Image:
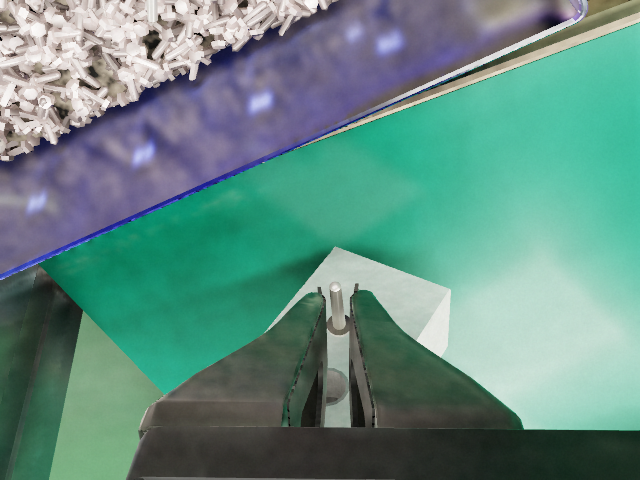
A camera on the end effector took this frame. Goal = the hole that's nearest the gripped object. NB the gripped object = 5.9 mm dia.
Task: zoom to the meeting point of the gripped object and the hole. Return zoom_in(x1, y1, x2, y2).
zoom_in(200, 230, 420, 450)
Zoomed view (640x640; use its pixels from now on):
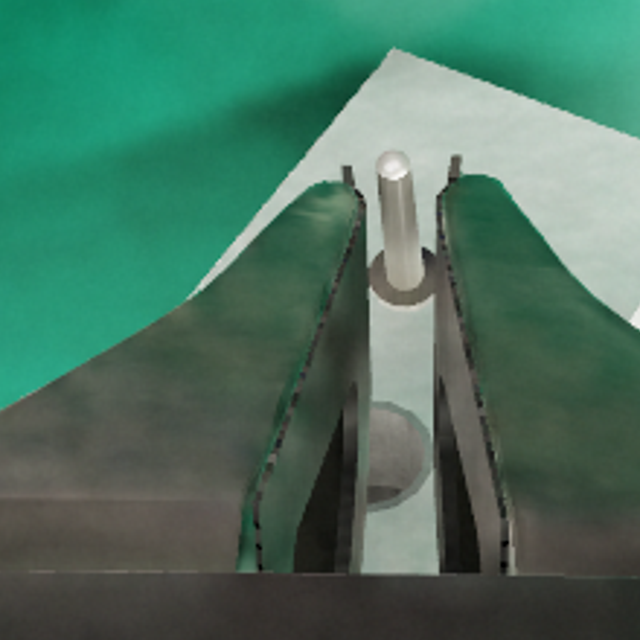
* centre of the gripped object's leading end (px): (406, 287)
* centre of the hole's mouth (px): (366, 455)
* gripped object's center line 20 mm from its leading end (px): (392, 155)
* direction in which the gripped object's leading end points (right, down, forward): [0.07, 0.59, 0.81]
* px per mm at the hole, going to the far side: 9.4
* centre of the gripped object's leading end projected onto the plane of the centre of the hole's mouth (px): (422, 450)
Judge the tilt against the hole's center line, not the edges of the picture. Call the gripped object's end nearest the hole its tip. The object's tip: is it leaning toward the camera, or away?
away
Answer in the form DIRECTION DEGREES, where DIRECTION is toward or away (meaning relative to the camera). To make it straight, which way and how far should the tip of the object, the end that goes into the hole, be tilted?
toward 10
